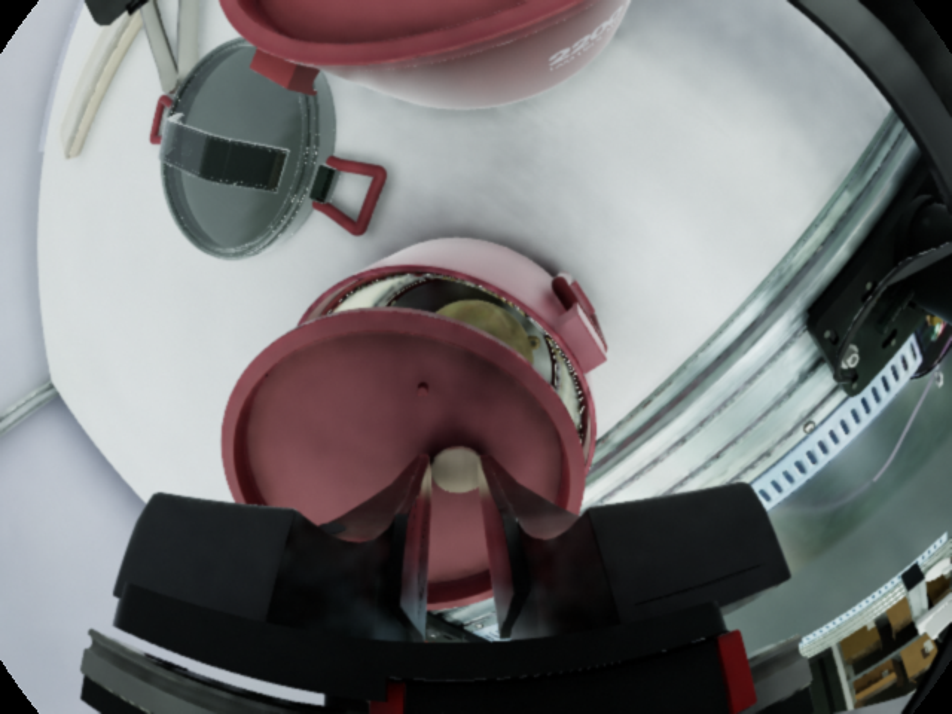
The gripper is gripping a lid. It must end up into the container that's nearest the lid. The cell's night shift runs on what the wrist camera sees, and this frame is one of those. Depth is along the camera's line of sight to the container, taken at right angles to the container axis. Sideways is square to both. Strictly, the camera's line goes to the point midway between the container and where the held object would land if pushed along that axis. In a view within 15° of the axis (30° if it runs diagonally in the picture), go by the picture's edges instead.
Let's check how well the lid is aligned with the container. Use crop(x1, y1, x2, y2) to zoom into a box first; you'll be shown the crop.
crop(180, 30, 760, 610)
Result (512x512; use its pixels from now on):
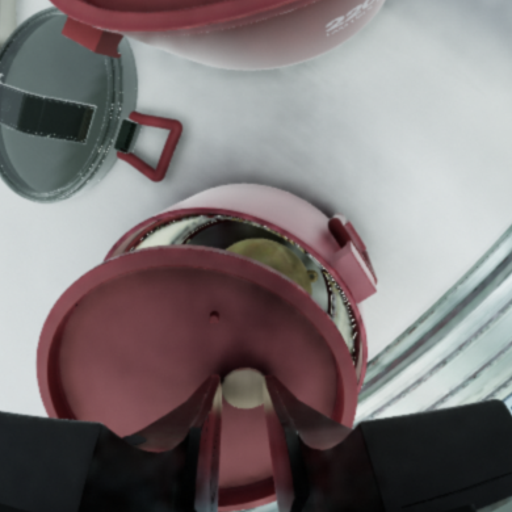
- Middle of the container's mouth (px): x=214, y=357
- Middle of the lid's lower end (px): x=192, y=397
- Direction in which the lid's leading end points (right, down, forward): [-0.04, -0.32, 0.95]
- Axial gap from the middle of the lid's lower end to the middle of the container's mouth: 18.8 mm
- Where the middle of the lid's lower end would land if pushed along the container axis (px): x=206, y=373

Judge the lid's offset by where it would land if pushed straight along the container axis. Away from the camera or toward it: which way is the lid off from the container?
away

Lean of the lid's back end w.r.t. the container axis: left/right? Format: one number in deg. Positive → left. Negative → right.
-10

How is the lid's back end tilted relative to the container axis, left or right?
Right

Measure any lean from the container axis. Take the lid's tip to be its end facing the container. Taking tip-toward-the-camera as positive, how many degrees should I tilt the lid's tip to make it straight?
12 degrees

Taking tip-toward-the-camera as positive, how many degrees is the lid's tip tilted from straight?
-12 degrees
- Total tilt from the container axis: 15°
